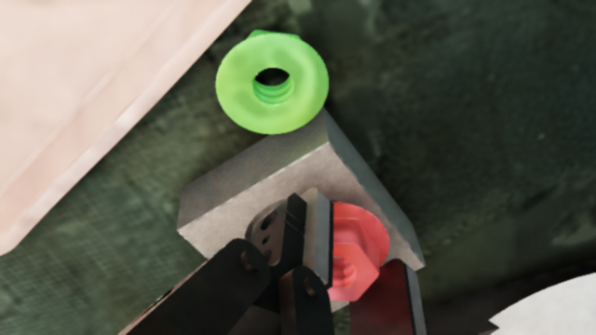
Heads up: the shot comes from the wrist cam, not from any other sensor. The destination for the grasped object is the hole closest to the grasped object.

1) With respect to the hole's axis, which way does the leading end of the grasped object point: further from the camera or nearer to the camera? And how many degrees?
1.6 deg further
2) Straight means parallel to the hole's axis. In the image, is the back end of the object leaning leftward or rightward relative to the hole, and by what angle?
Leftward, 8.6°
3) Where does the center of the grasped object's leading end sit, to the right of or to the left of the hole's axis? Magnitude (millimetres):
10.1 mm right
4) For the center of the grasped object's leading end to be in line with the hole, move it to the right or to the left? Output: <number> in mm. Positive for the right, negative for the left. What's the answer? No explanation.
-10.1
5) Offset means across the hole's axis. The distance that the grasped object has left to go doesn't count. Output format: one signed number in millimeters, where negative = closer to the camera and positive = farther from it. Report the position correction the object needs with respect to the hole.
6.5
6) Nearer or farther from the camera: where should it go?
farther
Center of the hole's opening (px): (303, 242)
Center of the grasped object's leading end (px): (335, 243)
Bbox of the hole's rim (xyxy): [244, 195, 362, 283]
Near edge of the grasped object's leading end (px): (330, 201)
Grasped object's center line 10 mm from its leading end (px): (334, 265)
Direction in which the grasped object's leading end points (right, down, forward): [0.08, -0.57, 0.81]
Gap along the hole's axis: 9.5 mm
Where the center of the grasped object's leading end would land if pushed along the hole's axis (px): (331, 223)
